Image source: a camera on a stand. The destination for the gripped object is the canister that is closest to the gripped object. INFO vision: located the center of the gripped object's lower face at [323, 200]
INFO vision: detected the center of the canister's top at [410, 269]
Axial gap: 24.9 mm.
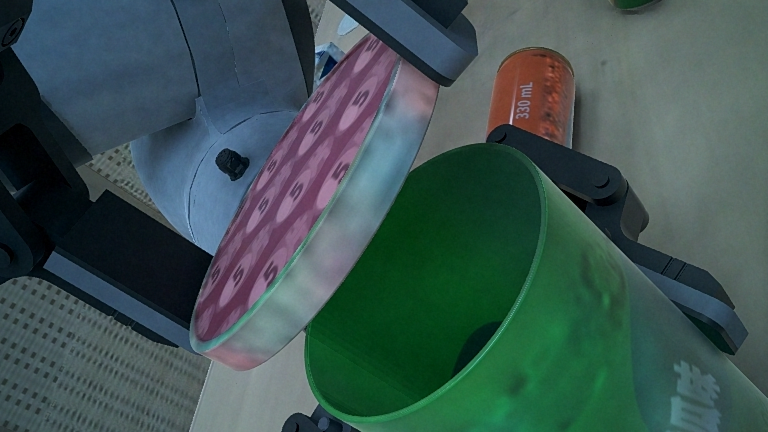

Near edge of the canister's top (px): [499, 338]
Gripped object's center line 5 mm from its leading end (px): [301, 186]
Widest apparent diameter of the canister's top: 324 px
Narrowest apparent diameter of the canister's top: 184 px
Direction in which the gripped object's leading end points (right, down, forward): [0.80, 0.50, 0.33]
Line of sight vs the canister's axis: 56 deg
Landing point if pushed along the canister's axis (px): [409, 266]

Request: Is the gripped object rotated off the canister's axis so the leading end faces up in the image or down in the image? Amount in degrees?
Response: Up, 6 deg

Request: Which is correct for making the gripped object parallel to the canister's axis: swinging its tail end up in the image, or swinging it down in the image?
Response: Up

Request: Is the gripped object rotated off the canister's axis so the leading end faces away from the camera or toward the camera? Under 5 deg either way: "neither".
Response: Toward

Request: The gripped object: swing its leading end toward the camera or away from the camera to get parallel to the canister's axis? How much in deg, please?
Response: Away, 10 deg

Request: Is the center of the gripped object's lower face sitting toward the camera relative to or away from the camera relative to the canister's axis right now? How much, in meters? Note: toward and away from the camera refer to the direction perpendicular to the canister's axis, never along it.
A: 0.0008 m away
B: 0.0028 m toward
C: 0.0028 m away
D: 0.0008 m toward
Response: A

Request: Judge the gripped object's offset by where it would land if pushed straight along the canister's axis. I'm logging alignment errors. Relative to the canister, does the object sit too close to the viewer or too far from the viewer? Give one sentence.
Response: It sits too far from the viewer.
